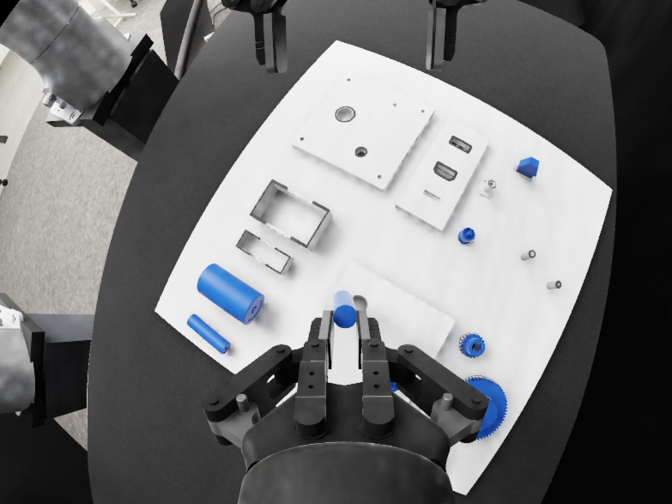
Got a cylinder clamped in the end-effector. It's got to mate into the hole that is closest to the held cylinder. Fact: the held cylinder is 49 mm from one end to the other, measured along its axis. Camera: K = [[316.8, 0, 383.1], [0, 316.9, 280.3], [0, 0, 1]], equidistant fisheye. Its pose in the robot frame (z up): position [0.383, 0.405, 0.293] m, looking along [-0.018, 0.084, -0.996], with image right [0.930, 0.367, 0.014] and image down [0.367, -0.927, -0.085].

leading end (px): [342, 300]
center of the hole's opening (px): [357, 304]
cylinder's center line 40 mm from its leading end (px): [344, 313]
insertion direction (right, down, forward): [-0.01, 0.08, 1.00]
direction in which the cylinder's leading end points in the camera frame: [-0.15, -0.16, 0.97]
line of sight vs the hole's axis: 4°

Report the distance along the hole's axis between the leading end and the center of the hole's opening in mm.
Can't tell exactly when looking along the axis: about 14 to 43 mm. A side view would settle it.
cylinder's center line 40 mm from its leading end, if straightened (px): [336, 298]
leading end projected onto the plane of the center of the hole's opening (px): [345, 300]

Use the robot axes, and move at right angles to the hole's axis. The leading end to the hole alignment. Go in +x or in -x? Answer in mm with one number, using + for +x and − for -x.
11.1

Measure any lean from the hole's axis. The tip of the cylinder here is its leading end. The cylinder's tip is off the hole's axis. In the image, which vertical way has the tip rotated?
Up

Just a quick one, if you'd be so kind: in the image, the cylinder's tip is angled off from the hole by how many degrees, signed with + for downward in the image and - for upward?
-14°

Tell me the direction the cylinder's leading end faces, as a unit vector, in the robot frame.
[-0.22, 0.17, -0.96]

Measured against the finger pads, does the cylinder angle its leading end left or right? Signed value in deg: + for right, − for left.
-3

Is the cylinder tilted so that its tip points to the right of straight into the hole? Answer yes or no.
no

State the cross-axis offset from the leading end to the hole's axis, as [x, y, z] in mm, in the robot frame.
[11.1, 0.6, 0.0]

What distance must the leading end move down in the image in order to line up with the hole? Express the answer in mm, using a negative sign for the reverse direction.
3.5

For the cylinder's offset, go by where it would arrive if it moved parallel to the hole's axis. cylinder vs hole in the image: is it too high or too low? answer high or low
high
